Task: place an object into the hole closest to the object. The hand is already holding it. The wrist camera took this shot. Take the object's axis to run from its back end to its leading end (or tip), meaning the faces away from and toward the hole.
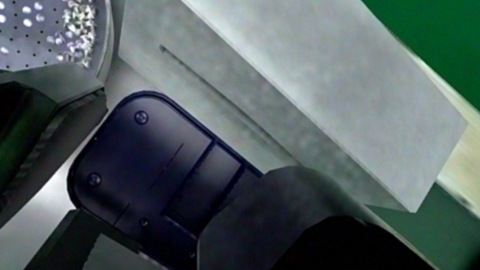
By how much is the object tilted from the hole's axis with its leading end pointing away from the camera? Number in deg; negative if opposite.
0.5
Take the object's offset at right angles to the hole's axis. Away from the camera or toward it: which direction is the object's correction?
Away from the camera.
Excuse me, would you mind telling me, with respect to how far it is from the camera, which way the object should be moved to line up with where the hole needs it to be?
Farther from the camera
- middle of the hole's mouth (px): (245, 118)
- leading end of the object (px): (231, 148)
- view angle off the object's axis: 76.1°
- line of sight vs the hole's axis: 71.4°
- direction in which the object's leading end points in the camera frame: [0.56, -0.81, 0.14]
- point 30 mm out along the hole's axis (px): (193, 191)
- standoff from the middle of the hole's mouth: 12.6 mm
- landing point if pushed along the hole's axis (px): (254, 116)
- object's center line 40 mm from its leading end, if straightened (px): (155, 257)
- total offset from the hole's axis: 7.0 mm
